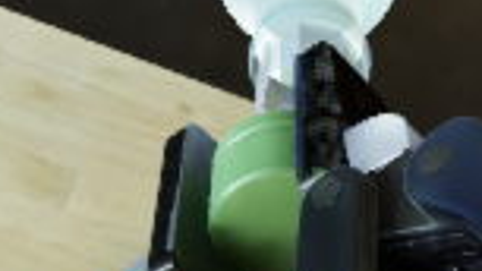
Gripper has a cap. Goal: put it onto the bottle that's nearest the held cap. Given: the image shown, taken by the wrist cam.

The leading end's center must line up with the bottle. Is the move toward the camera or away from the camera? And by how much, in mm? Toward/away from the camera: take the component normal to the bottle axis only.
Toward, 5.3 mm
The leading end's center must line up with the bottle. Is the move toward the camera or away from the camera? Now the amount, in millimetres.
Toward, 5.3 mm
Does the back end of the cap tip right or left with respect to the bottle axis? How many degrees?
Right, 1 degree
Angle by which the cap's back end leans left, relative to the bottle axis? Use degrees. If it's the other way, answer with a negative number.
-1
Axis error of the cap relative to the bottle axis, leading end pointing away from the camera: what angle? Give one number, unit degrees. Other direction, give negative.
-6
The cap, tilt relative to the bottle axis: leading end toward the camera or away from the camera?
Toward
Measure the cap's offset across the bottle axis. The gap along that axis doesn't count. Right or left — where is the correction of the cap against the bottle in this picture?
Right
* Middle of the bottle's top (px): (310, 99)
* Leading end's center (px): (286, 168)
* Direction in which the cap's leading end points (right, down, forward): [0.04, -0.45, 0.89]
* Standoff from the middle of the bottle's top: 15.7 mm
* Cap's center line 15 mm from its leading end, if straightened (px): (286, 220)
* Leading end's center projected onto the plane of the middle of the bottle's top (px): (287, 122)
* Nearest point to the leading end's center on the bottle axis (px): (311, 144)
